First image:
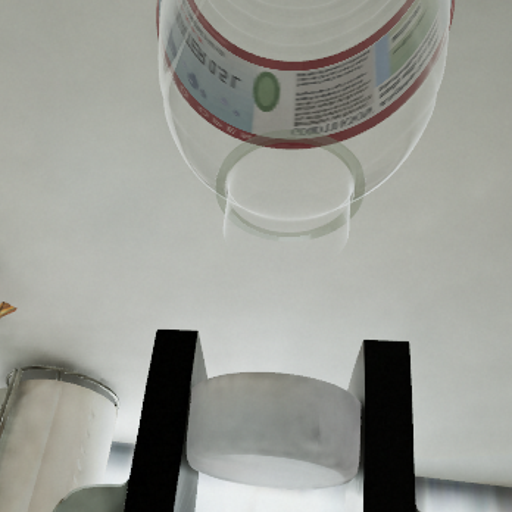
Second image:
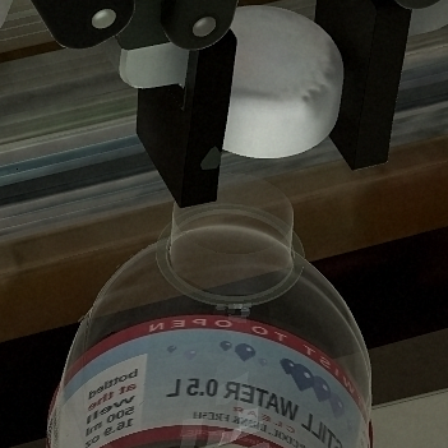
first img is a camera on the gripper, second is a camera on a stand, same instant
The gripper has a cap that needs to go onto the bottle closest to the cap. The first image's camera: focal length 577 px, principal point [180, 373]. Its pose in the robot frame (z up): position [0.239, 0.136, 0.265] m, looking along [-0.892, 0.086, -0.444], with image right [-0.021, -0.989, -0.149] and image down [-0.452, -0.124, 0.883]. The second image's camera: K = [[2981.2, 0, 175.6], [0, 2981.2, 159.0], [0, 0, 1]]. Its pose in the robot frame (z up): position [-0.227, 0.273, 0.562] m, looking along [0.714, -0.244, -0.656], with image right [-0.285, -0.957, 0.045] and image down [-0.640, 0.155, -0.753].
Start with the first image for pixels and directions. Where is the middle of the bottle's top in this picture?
[284, 234]
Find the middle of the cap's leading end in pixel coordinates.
[273, 403]
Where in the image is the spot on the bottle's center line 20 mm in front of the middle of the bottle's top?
[275, 328]
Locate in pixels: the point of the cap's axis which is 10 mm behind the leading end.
[268, 462]
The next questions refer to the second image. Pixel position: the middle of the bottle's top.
[233, 212]
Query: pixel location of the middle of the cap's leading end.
[258, 102]
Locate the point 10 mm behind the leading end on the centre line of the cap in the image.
[265, 61]
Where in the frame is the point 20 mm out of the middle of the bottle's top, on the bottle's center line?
[239, 130]
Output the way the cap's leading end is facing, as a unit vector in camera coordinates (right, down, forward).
[-0.09, 0.69, 0.72]
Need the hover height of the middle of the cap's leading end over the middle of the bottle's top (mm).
31.0 mm
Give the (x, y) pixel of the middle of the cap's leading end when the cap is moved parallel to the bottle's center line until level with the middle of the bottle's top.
[247, 231]
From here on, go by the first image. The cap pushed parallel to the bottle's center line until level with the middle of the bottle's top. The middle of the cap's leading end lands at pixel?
[285, 255]
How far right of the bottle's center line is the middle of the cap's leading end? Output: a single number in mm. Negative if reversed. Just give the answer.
0.6
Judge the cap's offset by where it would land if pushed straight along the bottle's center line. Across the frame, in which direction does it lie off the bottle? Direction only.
right
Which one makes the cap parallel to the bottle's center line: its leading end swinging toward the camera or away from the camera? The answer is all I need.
Away
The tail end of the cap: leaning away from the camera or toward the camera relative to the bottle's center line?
Away
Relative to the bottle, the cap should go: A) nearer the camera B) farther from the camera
A
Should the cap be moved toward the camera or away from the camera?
toward the camera
